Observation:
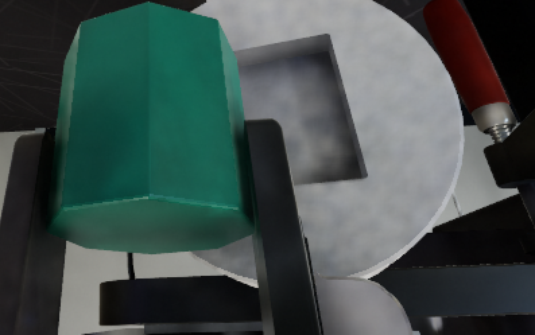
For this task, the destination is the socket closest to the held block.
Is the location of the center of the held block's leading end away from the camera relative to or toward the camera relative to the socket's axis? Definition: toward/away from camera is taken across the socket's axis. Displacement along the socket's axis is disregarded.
Toward
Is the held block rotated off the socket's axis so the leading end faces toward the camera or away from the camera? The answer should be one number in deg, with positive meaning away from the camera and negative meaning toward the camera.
-6
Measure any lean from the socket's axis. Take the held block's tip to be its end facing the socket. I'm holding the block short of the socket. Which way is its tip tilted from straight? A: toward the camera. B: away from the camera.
A
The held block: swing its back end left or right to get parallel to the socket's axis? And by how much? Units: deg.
3° right
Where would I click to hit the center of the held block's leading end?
[180, 165]
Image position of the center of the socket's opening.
[270, 110]
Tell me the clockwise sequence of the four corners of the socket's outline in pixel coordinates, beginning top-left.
[195, 58], [329, 32], [368, 178], [208, 194]
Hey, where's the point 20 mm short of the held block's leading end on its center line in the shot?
[148, 132]
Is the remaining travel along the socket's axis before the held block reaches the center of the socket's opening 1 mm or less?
No
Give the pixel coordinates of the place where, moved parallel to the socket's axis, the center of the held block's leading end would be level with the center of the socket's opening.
[197, 183]
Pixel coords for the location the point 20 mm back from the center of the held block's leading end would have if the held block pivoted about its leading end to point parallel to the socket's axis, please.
[156, 138]
